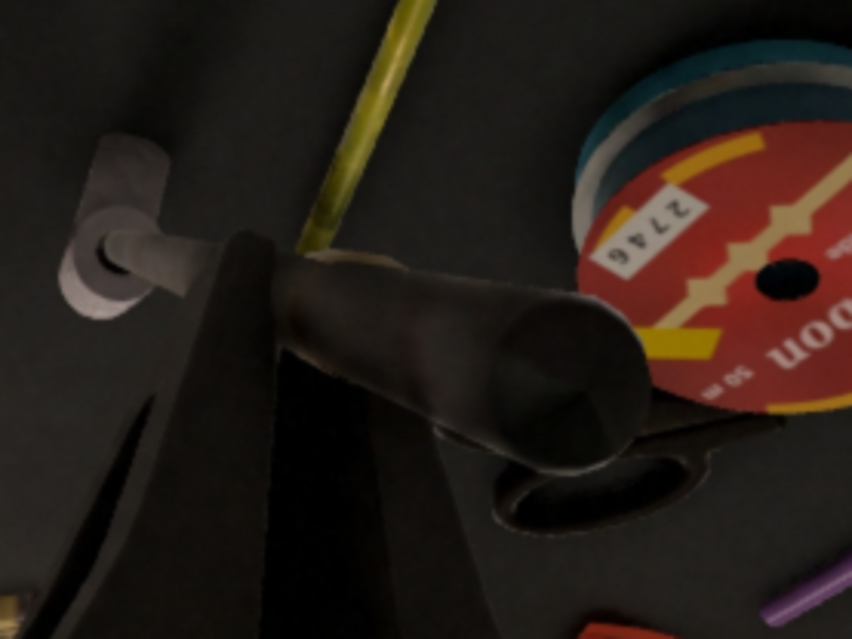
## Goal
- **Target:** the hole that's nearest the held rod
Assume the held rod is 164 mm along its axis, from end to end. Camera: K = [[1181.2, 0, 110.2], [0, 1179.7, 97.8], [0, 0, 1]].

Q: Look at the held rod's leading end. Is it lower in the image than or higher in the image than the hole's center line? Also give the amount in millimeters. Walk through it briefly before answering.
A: Leading end at (123, 247), hole at (119, 253)
Gap along the axis ≈ 10.3 mm
Pushed straight in, it lands at (117, 255)
Its miss has a component of 2.6 px down in the image
Scale that way ≈ 5.27 px/mm
Offset = 2.6 / 5.27 = 0.5 mm
=> Lower, 0.5 mm
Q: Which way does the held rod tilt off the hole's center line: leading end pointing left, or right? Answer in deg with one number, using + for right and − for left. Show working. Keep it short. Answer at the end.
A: Leading end at (123, 247)
50 mm back along its center line: (167, 260)
If it were straight, that would be at (164, 196)
The difference has a component of 3.2 px right
At about 7.09 px/mm, that's 3.2 / 7.09 = 0.5 mm
Its rear end leans asin(0.5 / 50) = 1° that way, so its leading end points left
=> -1
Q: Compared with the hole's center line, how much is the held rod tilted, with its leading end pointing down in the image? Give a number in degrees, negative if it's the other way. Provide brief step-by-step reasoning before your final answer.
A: Leading end at (123, 247)
50 mm back along its center line: (167, 260)
If it were straight, that would be at (164, 196)
The difference has a component of 63.0 px down in the image
At about 7.11 px/mm, that's 63.0 / 7.11 = 8.9 mm
Its rear end leans asin(8.9 / 50) = 10° that way, so its leading end points up in the image
=> -10
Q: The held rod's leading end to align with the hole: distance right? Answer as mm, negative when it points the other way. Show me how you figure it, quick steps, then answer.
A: Leading end at (123, 247), hole at (119, 253)
Gap along the axis ≈ 10.3 mm
Pushed straight in, it lands at (117, 255)
Its miss has a component of 2.4 px left
Scale that way ≈ 5.25 px/mm
Offset = 2.4 / 5.25 = 0.5 mm
=> 0.5
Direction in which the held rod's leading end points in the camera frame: [-0.11, 0.09, 0.99]
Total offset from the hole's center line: 0.7 mm
